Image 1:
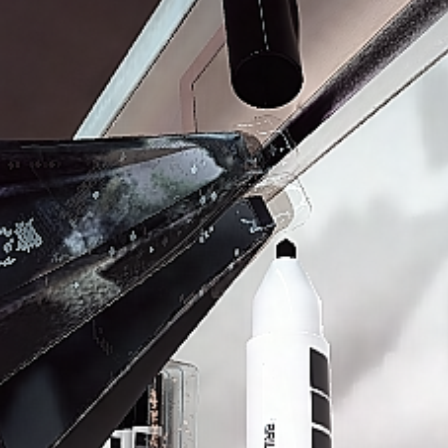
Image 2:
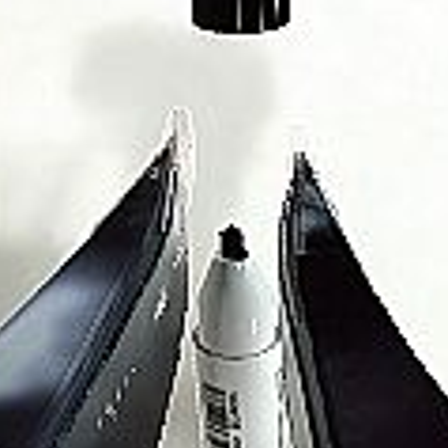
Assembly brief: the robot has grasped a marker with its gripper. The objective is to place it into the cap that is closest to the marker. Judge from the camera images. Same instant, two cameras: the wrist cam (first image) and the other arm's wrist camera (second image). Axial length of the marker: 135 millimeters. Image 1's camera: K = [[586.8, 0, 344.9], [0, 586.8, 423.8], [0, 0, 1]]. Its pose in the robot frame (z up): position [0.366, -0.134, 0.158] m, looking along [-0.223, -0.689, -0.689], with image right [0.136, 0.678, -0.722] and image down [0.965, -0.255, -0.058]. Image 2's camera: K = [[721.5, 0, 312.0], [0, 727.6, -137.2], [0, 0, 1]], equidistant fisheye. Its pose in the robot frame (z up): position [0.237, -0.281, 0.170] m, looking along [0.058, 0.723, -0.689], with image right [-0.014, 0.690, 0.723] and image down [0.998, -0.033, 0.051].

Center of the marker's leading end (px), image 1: (285, 237)
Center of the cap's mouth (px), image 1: (267, 82)
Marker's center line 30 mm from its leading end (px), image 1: (288, 381)
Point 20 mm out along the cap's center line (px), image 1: (277, 164)
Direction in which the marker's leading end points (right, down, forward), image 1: [-0.04, -0.97, 0.23]
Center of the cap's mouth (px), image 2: (240, 20)
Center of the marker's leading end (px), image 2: (231, 223)
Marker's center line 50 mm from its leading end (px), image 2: (242, 440)
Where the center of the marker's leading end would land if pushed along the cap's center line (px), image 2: (226, 21)
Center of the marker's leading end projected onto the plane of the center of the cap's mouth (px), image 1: (267, 90)
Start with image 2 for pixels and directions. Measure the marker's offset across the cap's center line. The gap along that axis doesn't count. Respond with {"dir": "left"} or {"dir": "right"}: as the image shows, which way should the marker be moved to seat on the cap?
{"dir": "right"}
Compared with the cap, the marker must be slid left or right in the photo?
Right
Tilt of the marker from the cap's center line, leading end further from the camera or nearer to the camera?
Further
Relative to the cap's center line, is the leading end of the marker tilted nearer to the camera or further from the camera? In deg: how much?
Further, 5 degrees
